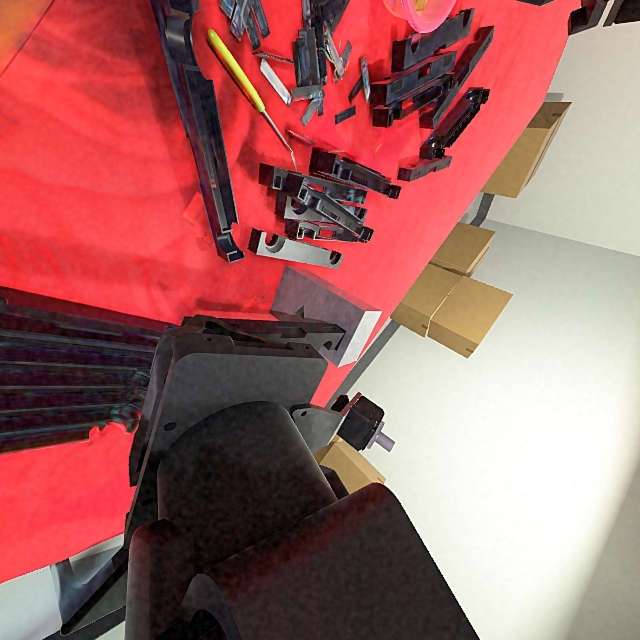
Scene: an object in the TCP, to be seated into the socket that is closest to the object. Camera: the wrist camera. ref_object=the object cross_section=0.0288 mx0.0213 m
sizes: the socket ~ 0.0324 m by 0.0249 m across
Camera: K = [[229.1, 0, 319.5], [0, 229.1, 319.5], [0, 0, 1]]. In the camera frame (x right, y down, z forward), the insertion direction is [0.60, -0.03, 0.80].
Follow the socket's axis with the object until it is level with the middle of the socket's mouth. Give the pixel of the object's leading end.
(335, 336)
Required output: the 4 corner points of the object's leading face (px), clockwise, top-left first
(333, 323), (344, 332), (333, 349), (323, 340)
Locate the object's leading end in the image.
(333, 336)
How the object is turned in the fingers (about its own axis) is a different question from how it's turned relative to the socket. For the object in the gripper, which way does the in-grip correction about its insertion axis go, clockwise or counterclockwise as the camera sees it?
counterclockwise
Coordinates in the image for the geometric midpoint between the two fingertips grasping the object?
(199, 335)
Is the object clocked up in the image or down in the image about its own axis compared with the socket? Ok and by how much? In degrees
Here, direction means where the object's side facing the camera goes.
down, 5.7 degrees
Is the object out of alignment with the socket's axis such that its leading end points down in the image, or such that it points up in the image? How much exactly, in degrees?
down, 3.8 degrees
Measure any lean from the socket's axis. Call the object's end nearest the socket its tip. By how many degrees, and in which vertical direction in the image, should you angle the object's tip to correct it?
3.8° up
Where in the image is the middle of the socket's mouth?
(334, 336)
